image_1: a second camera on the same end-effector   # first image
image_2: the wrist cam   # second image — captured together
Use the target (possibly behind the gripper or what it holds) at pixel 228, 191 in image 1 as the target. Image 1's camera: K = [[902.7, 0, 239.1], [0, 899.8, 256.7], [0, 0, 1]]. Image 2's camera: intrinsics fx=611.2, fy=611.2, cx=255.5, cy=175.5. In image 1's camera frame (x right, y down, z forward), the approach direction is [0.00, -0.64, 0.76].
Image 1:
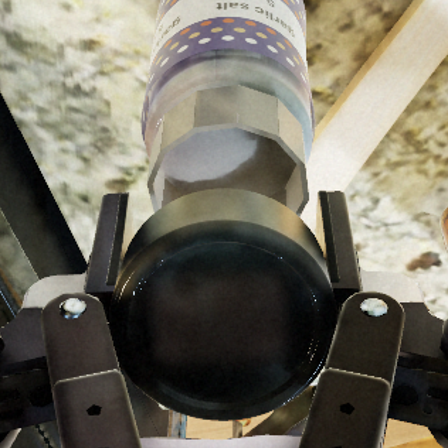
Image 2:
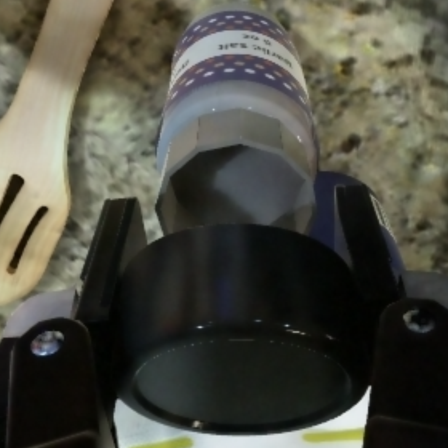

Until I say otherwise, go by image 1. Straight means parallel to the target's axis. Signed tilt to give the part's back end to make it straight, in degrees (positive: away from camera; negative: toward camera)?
+17°
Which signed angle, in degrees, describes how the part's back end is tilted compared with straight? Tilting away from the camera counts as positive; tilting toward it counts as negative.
-17°
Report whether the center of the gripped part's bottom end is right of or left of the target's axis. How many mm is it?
0 mm
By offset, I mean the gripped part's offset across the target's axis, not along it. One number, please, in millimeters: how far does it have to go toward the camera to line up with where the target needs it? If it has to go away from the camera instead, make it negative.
+2 mm
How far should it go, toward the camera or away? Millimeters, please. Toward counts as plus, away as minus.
+2 mm
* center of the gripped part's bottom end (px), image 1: x=226, y=283
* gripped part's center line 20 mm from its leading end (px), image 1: x=224, y=326
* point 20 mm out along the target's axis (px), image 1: x=227, y=243
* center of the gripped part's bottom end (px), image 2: x=237, y=288
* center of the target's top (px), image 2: x=236, y=211
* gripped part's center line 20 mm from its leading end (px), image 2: x=240, y=386
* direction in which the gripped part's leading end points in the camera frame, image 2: [-0.05, -0.73, 0.68]
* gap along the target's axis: 31 mm
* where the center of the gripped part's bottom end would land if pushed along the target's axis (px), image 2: x=236, y=203
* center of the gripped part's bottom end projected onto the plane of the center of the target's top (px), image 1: x=228, y=199
